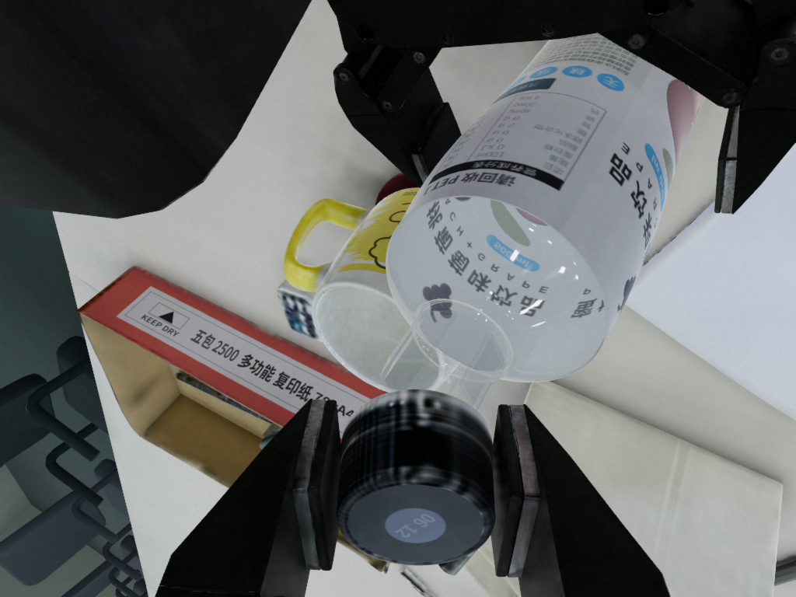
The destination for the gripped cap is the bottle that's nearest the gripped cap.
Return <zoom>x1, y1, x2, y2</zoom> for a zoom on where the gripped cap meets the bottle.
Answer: <zoom>250, 257, 590, 597</zoom>
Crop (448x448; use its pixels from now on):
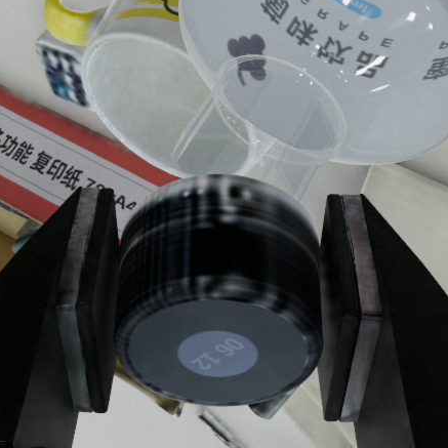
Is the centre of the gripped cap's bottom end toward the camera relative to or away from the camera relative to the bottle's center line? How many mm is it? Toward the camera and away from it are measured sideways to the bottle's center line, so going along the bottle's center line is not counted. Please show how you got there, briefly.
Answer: Leading end at [219, 242], bottle at [233, 182]
Gap along the axis ≈ 14.2 mm
Pushed straight on, it lands at [256, 177]
Its miss has a component of 16.4 px toward the camera
Scale that way ≈ 3.03 px/mm
Offset = 16.4 / 3.03 = 5.4 mm
Answer: toward, 5.4 mm
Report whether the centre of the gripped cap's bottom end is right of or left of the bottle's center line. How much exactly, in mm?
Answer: right, 3.0 mm
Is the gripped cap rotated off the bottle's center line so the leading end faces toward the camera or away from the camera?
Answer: away
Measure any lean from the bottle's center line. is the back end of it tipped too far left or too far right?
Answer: right
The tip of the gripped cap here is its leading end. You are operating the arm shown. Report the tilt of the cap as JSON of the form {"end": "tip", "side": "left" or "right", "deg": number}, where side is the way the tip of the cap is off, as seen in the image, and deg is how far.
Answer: {"end": "tip", "side": "left", "deg": 22}
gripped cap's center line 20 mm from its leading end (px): [217, 352]
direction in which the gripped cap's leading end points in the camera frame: [0.04, -0.61, 0.80]
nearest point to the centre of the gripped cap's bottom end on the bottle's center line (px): [196, 245]
